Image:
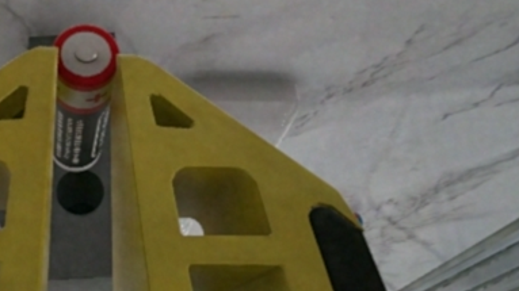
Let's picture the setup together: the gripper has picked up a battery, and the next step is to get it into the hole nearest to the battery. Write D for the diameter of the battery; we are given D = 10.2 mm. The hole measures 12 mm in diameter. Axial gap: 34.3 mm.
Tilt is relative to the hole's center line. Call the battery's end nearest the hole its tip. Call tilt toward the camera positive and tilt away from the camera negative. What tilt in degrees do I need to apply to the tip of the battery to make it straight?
+5°
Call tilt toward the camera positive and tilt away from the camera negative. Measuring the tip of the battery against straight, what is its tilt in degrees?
-5°
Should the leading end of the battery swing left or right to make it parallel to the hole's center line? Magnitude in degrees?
Right, 3°
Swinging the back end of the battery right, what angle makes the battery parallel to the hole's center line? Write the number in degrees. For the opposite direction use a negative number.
-3
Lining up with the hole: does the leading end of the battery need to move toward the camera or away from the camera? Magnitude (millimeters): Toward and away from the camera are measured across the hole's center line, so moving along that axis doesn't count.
Away, 2.9 mm
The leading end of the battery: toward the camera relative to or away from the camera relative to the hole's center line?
Toward
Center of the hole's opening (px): [80, 191]
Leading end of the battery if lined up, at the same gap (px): [76, 134]
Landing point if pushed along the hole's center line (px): [78, 203]
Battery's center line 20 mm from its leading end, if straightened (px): [72, 104]
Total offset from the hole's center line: 3.0 mm
